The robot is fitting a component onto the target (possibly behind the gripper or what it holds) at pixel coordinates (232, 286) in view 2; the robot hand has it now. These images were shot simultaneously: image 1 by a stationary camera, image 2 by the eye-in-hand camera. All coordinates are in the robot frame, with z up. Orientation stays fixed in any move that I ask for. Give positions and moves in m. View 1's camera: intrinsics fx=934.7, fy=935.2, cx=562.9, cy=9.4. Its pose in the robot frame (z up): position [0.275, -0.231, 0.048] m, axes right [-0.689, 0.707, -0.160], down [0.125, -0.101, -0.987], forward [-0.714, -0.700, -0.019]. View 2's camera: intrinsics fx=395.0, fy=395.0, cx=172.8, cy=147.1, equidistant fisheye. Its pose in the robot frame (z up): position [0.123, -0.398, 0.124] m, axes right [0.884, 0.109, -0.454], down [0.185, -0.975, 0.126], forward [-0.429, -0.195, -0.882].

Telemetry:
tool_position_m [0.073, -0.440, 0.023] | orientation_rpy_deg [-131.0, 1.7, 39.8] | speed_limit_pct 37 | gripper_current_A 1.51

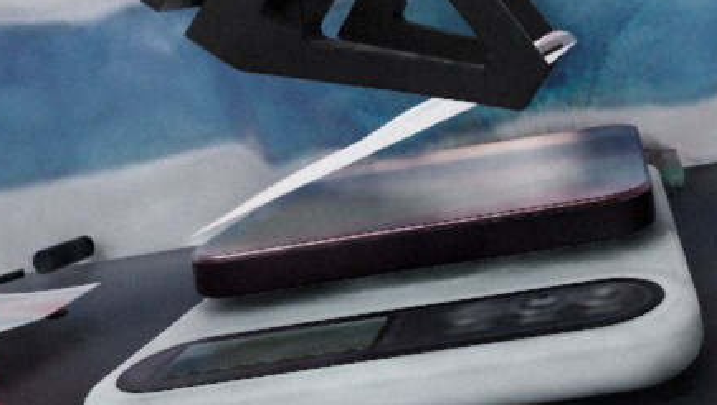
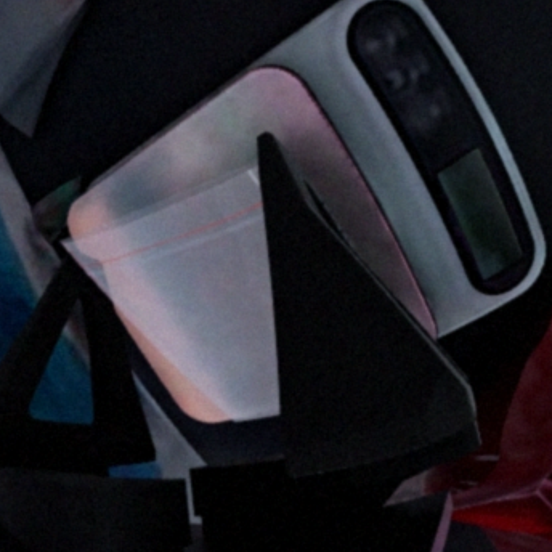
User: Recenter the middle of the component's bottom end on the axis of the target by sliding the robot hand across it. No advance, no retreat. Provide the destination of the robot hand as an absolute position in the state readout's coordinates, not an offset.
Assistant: [0.061, -0.438, 0.023]
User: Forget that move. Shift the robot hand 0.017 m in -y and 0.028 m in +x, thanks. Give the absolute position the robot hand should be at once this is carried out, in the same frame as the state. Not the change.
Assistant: [0.101, -0.457, 0.023]
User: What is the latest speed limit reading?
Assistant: 37%
